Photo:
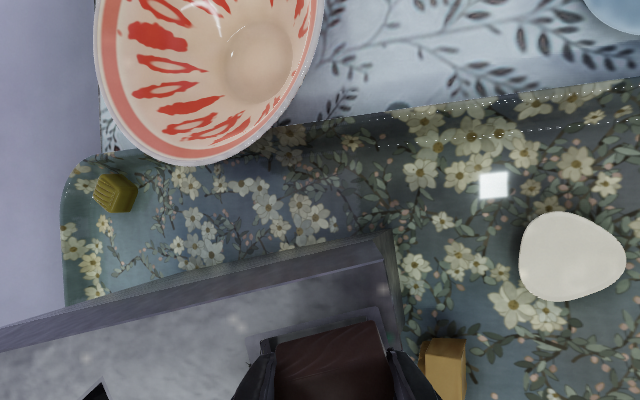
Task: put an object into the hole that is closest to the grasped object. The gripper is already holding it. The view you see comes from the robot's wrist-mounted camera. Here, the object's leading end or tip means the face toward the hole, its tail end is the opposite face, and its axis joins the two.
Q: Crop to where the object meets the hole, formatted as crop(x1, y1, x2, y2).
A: crop(220, 130, 490, 400)
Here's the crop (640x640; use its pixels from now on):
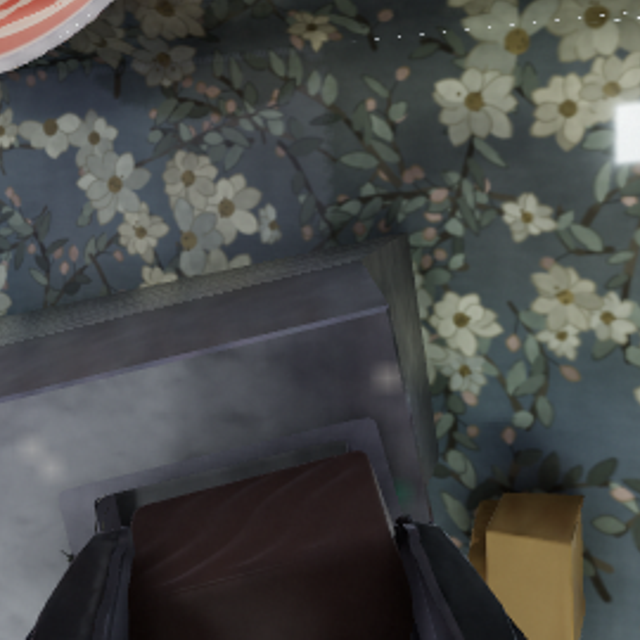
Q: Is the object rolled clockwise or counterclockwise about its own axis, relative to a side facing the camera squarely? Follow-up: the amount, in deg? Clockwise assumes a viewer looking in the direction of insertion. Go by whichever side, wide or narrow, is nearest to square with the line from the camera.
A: Counterclockwise, 14 deg
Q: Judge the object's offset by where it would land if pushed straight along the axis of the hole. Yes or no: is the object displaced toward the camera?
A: Yes
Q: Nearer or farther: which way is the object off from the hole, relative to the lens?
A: Nearer
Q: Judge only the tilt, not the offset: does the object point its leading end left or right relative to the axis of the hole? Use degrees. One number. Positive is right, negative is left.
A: 3
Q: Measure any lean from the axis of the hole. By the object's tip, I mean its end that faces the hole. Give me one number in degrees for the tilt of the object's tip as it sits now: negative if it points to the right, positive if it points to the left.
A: -3°
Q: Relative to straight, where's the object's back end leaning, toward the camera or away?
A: It's leaning toward the camera.
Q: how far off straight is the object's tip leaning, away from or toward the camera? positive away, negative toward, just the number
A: +3°
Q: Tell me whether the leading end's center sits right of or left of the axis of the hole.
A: Right
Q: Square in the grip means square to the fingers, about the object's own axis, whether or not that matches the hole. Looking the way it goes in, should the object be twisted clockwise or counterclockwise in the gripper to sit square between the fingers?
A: It should be twisted clockwise in the gripper.
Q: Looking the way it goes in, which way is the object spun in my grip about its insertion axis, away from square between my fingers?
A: Counterclockwise
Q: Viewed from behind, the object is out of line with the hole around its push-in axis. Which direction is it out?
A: Counterclockwise
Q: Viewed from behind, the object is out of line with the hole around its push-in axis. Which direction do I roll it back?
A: Clockwise
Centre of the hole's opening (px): (235, 528)
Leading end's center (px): (263, 520)
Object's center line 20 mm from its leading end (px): (266, 625)
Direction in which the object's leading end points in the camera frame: [0.02, -0.14, 0.99]
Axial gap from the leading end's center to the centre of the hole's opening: 3.1 mm
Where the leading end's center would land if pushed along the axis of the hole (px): (261, 506)
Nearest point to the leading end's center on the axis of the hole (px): (235, 543)
